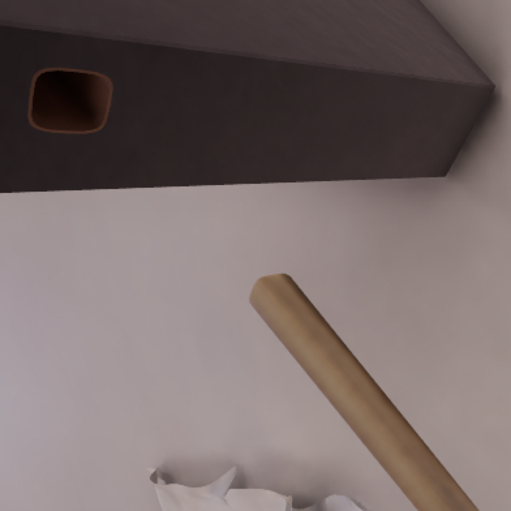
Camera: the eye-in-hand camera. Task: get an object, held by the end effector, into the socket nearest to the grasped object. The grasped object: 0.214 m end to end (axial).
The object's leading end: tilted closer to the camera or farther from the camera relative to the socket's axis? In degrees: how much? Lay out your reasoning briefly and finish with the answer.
If it were straight, the object would be seen about 59° from end-on
It's seen about 61° from end-on
Its rear end leans 61 - 59 = 2° farther from the camera, so its leading end points closer to the camera
=> closer, 2°
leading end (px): (267, 287)
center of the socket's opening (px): (71, 102)
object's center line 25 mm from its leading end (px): (412, 466)
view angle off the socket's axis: 44°
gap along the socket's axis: 30.9 mm
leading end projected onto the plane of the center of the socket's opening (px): (104, 83)
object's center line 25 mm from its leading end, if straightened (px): (411, 465)
